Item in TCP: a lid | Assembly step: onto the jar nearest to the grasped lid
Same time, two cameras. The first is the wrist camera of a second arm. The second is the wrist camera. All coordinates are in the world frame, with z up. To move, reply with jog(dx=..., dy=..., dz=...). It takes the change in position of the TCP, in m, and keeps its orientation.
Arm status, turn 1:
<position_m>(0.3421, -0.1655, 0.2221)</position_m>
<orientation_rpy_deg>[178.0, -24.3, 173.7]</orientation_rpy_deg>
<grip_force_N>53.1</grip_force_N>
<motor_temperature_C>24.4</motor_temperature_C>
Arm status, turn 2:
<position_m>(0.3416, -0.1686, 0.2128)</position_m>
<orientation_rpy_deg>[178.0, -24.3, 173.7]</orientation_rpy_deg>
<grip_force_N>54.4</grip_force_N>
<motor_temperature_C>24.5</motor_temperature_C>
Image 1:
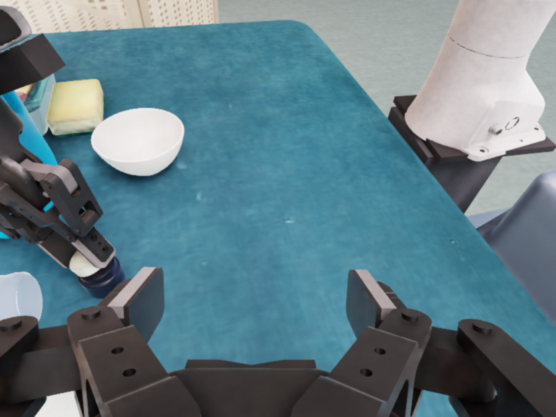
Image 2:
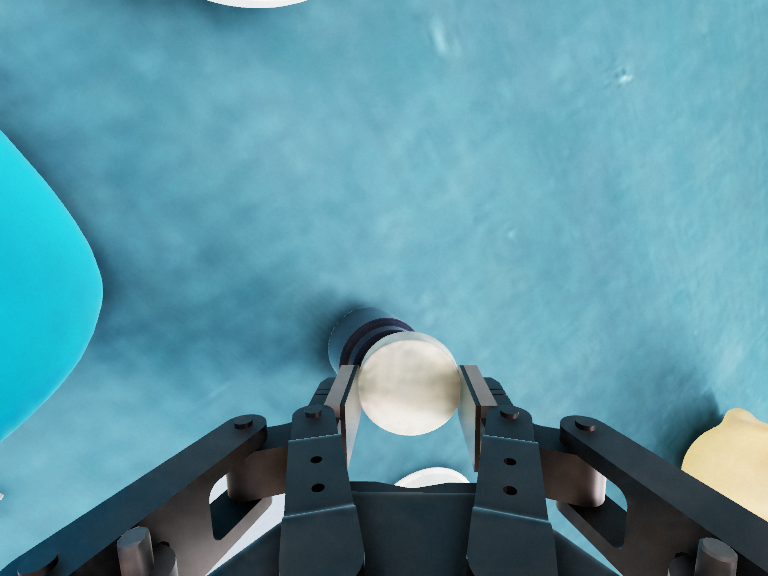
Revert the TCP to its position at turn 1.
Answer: jog(dx=0.0005, dy=0.0031, dz=0.0093)

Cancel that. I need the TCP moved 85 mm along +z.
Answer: jog(dx=0.0000, dy=0.0000, dz=0.0850)
